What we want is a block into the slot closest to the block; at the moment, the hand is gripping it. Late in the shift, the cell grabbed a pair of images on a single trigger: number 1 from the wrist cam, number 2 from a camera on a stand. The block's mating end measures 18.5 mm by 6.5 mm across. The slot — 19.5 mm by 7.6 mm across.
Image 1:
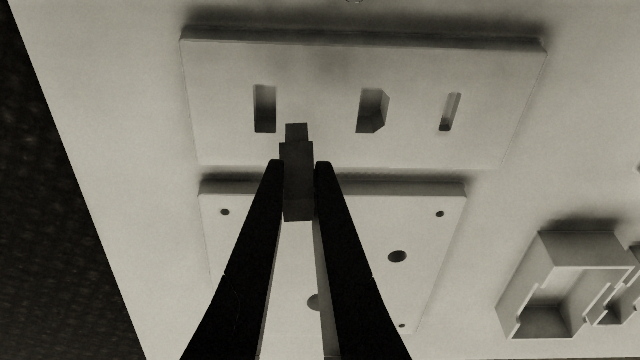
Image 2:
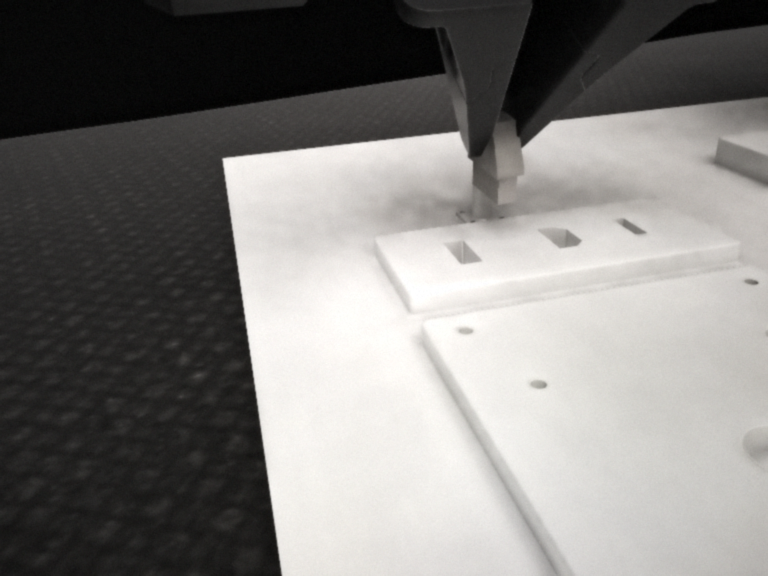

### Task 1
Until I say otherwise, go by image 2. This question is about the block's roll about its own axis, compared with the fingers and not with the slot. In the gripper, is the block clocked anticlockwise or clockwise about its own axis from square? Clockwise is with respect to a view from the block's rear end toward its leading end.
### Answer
Anticlockwise
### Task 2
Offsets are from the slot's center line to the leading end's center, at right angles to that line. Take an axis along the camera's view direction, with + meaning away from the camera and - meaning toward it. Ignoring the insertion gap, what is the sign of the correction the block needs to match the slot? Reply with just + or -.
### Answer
-
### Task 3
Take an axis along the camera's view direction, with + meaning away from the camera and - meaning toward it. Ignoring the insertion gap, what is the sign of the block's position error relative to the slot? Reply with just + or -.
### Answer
+
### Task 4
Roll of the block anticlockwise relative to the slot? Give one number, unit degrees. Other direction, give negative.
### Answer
6
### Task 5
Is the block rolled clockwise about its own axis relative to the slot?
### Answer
No
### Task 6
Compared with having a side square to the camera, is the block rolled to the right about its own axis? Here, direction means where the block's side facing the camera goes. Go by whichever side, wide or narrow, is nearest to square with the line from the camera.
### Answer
Yes
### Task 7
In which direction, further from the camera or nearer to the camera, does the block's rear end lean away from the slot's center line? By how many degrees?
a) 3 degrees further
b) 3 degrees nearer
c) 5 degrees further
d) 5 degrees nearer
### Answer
d
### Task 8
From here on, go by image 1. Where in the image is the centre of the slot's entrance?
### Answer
(265, 109)
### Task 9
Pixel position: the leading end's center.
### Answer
(298, 145)
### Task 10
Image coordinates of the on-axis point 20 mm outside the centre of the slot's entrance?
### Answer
(262, 146)
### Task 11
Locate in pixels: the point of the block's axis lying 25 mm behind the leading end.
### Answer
(298, 208)
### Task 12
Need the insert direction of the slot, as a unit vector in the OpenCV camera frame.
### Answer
[-0.05, -0.68, 0.74]
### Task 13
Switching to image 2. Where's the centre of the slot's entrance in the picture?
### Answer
(462, 251)
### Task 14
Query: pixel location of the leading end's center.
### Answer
(493, 192)
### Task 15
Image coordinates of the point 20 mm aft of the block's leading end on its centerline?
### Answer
(496, 134)
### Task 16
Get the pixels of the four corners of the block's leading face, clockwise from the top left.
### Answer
(472, 183), (489, 180), (515, 201), (497, 205)
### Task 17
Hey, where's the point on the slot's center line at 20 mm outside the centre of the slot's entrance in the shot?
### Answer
(462, 195)
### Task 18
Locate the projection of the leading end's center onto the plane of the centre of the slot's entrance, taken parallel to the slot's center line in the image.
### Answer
(492, 246)
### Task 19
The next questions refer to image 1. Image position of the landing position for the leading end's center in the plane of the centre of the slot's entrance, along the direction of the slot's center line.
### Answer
(297, 109)
